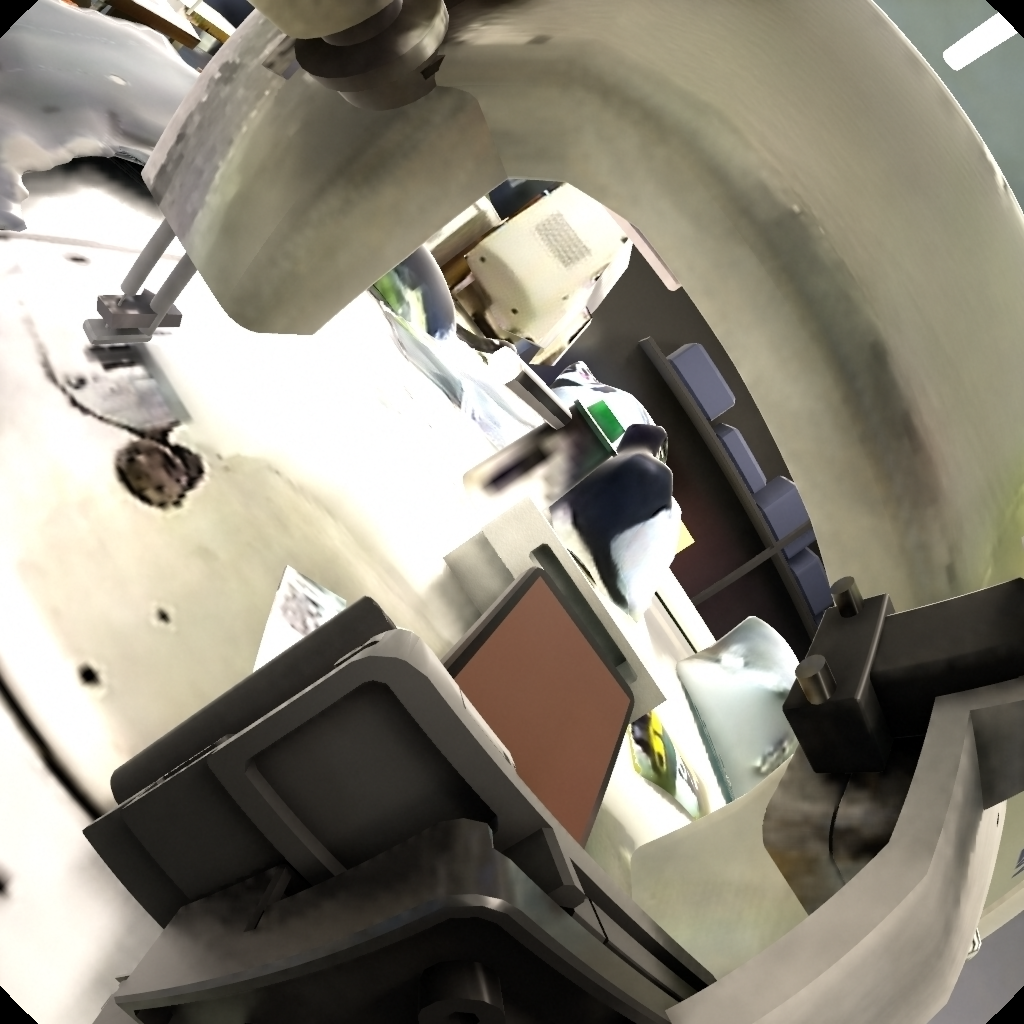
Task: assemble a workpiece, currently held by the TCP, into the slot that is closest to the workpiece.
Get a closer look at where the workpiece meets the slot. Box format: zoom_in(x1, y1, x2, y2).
zoom_in(470, 450, 810, 790)
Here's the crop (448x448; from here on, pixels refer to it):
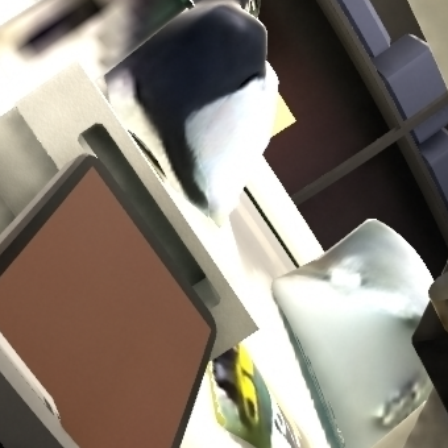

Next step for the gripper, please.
Swing the workpiece's back end 25 deg right and 10 deg to the near side, pivoting on its leading end. Shift the workpiece 3.0 mm right and 3.6 mm to the near side. Then push it straight in.

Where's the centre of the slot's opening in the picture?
(152, 222)

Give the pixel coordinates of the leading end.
(150, 244)

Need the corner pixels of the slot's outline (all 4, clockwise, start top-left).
(75, 137), (100, 120), (223, 301), (199, 316)

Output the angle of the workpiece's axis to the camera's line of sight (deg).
36 deg

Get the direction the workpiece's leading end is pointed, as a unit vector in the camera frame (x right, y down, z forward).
[0.39, -0.31, 0.87]

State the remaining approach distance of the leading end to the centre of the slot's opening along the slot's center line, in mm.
Unclear when looking along the axis: roughly 1 to 25 mm. A side view would settle it.

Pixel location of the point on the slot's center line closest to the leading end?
(155, 232)

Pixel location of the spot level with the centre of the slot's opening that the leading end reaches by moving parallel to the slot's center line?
(147, 234)
